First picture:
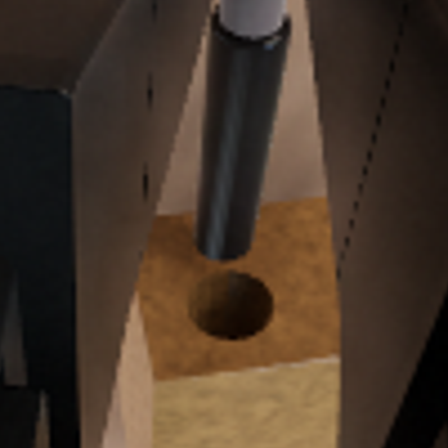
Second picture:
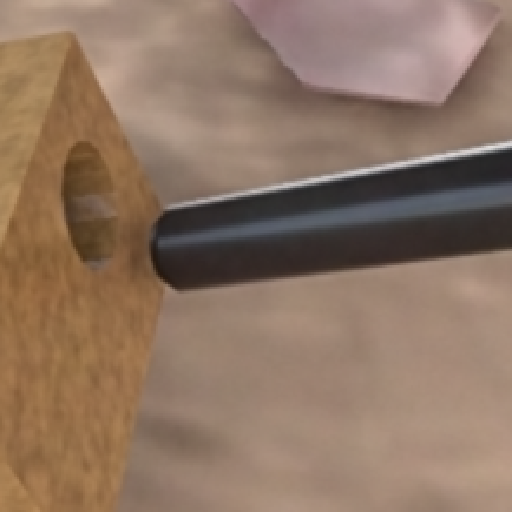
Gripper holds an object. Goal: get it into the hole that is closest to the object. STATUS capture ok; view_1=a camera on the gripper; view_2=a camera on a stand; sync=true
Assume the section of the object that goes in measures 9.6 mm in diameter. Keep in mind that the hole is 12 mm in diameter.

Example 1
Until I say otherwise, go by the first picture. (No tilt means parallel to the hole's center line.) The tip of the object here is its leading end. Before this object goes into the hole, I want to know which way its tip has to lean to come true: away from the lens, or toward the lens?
Toward the lens

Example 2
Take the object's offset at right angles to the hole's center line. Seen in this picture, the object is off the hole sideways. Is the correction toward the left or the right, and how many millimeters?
Toward the right, 2.0 mm

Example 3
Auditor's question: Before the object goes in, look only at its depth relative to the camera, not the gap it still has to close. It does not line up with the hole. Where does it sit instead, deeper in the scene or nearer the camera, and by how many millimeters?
Deeper in the scene, 7.0 mm

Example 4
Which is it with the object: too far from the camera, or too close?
Too far from the camera, 7.0 mm.

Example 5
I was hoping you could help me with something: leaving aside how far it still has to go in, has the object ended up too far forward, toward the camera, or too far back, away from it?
back
